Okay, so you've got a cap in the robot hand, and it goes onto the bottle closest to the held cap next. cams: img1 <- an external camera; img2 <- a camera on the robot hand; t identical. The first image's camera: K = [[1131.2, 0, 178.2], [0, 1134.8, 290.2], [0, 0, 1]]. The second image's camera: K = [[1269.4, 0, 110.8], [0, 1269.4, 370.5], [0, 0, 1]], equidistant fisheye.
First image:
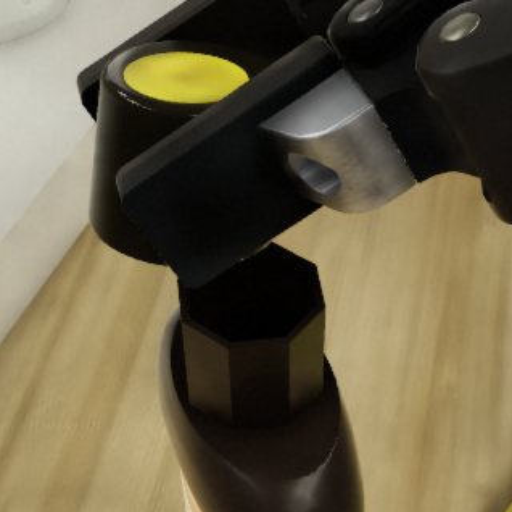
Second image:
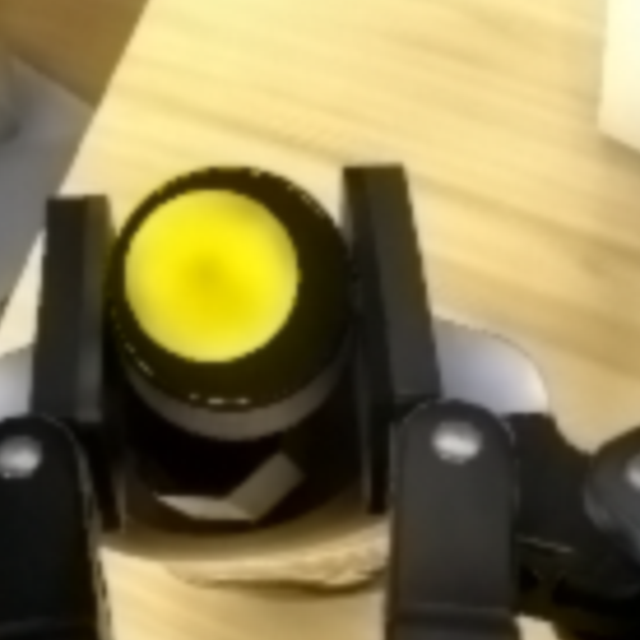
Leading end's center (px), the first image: (183, 218)
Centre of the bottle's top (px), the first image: (250, 292)
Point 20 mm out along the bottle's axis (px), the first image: (247, 205)
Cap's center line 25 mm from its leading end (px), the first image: (191, 79)
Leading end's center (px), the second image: (234, 318)
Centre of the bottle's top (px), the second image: (196, 411)
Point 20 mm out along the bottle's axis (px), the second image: (158, 378)
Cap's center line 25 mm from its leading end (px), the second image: (229, 286)
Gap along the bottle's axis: 12.2 mm
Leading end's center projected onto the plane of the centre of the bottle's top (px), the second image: (252, 342)
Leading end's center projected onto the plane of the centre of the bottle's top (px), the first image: (187, 269)
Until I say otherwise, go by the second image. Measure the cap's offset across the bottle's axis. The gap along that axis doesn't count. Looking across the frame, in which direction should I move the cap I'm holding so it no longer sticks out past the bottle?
To the left.
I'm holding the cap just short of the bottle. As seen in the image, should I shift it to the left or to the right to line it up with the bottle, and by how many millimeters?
To the left, 8.3 mm
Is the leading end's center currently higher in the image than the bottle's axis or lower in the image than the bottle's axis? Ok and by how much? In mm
Higher, 9.4 mm
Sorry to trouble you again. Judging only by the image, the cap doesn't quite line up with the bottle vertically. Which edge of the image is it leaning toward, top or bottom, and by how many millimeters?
Top, 9.4 mm
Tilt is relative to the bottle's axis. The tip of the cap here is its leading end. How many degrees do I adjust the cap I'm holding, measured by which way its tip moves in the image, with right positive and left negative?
11°
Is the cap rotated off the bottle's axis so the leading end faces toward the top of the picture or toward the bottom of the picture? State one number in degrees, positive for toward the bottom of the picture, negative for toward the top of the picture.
-9
